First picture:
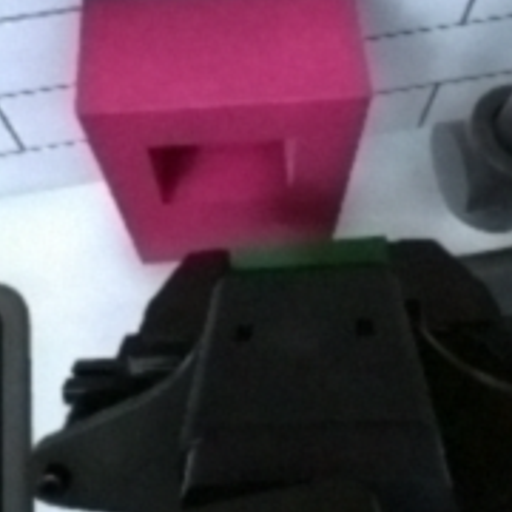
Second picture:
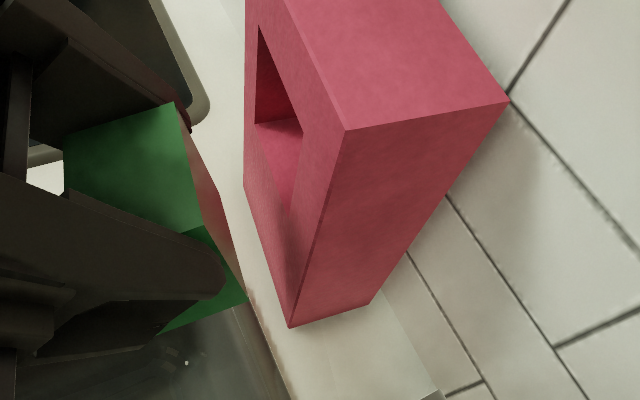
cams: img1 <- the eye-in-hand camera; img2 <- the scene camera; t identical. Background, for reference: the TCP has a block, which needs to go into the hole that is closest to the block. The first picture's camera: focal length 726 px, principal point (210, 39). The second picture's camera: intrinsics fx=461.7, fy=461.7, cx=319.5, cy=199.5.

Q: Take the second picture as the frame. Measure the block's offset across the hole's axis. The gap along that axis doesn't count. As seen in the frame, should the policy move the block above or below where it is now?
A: Above

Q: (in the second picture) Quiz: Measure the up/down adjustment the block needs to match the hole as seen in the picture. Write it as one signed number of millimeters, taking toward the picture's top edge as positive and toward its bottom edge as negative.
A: +17 mm

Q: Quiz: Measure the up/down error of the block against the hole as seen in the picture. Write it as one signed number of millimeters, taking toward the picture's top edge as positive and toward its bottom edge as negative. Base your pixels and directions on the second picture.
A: -17 mm

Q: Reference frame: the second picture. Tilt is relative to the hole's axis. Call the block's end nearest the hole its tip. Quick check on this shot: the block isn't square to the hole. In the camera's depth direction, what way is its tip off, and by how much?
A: Toward the camera, 10°

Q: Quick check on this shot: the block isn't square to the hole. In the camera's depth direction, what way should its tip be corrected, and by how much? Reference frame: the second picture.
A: Away from the camera, 10°

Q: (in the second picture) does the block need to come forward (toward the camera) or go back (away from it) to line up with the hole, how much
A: back, 12 mm

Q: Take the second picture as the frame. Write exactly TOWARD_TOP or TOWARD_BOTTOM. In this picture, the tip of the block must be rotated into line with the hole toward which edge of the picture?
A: TOWARD_BOTTOM

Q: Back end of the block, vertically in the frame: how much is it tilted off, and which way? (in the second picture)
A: 8°, down
